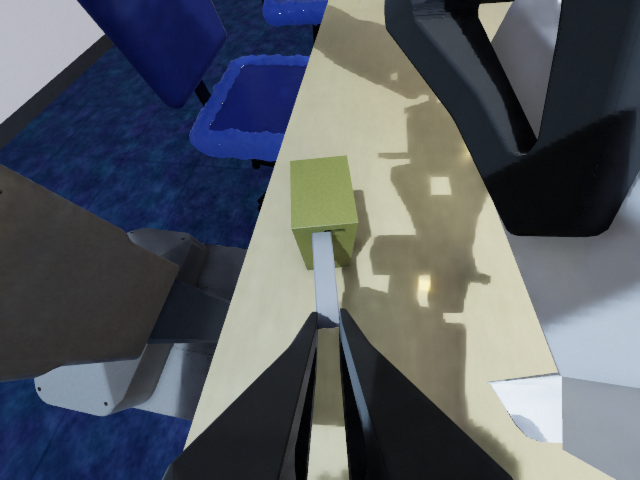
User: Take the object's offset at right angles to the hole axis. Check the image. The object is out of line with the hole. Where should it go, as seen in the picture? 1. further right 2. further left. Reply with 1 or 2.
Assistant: 1

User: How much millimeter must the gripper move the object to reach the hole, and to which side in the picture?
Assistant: 8.3 mm to the right

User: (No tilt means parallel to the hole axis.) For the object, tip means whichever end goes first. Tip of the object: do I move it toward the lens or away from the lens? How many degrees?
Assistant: Toward the lens, 3°
